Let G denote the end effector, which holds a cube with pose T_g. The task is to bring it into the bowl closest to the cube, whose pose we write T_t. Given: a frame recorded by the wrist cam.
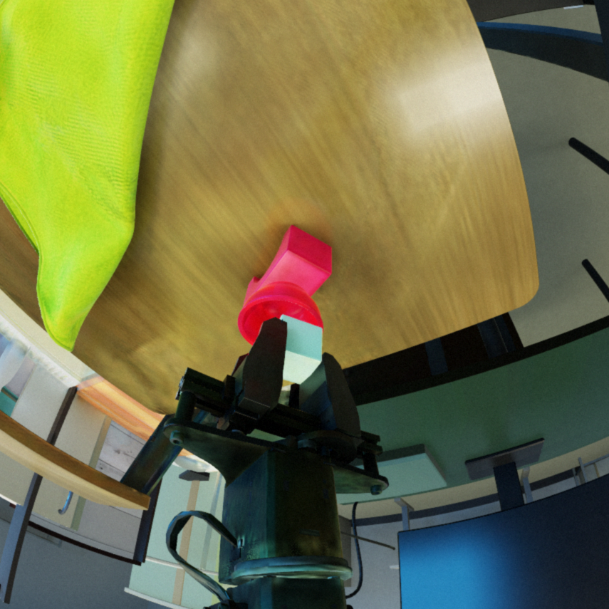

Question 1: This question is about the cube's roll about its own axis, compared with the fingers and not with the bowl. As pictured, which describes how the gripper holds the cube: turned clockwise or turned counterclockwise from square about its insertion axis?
It's held turned counterclockwise from square.
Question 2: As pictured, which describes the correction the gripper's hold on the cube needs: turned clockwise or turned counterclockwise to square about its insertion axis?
It needs to be turned clockwise.
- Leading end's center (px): (294, 333)
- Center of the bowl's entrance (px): (280, 328)
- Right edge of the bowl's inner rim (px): (318, 333)
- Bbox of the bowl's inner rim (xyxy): [242, 300, 318, 352]
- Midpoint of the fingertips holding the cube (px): (290, 356)
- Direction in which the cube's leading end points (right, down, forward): [0.02, -0.66, 0.75]
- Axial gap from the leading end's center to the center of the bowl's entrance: 2.5 mm
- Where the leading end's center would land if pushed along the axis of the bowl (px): (294, 330)
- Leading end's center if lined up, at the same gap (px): (279, 332)
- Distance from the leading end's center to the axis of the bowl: 8.0 mm
